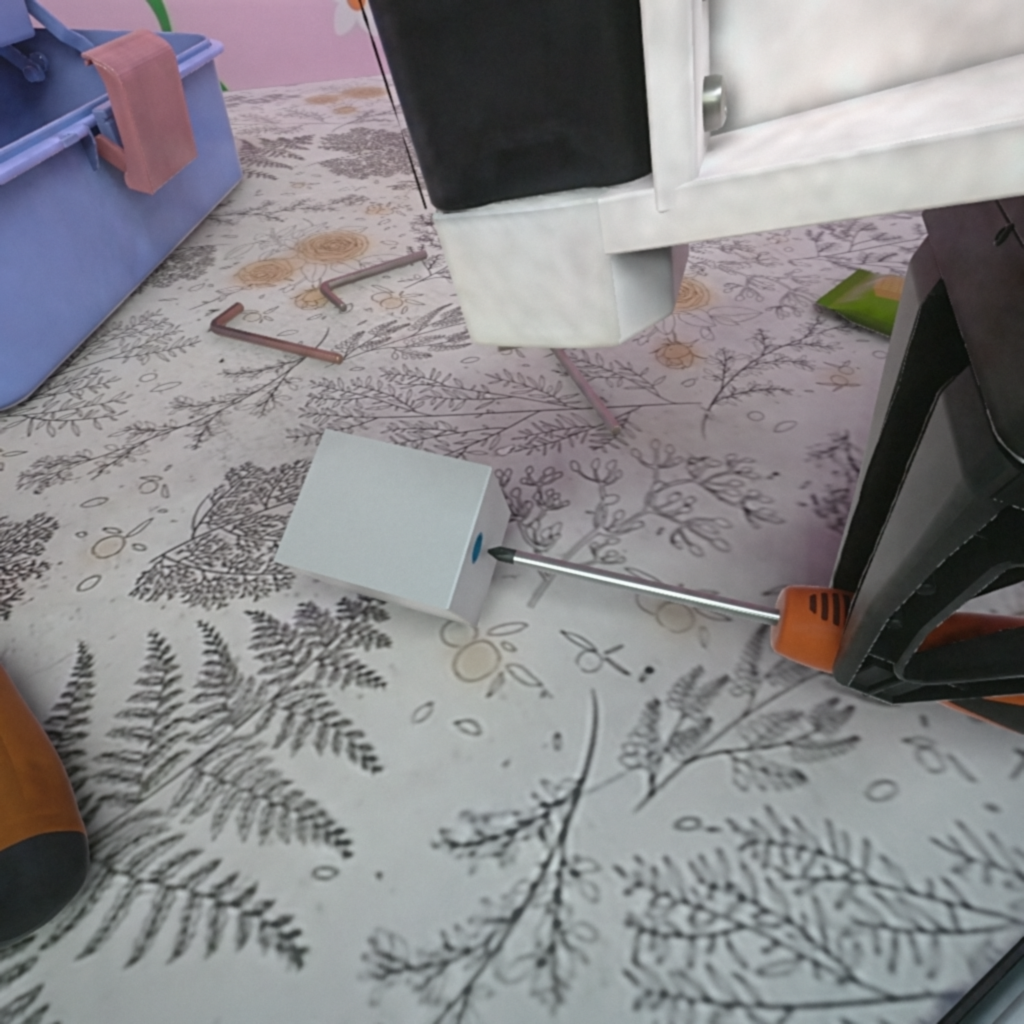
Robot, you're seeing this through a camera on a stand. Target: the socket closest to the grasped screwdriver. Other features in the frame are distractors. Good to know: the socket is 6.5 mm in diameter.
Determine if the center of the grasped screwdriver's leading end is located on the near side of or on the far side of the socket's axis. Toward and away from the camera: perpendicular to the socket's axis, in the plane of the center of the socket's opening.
Far side

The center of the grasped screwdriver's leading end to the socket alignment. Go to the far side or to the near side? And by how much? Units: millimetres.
11.4 mm to the near side

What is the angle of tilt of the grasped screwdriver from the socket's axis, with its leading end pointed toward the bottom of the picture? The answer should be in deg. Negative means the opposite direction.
+1

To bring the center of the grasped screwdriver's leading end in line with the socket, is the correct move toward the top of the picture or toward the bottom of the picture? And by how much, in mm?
0.0 mm

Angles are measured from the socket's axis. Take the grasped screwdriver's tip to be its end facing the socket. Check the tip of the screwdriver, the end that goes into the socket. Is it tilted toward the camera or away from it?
Away from it

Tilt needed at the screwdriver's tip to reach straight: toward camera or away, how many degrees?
Toward, 4°

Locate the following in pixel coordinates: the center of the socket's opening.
(477, 547)

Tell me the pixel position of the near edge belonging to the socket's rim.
(474, 547)

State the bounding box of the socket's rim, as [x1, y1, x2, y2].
[472, 534, 481, 560]

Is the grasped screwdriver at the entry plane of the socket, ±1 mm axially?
Yes

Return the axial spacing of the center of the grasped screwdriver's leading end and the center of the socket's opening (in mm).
0.3

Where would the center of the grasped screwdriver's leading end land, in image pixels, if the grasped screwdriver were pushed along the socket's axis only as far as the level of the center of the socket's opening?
(486, 550)
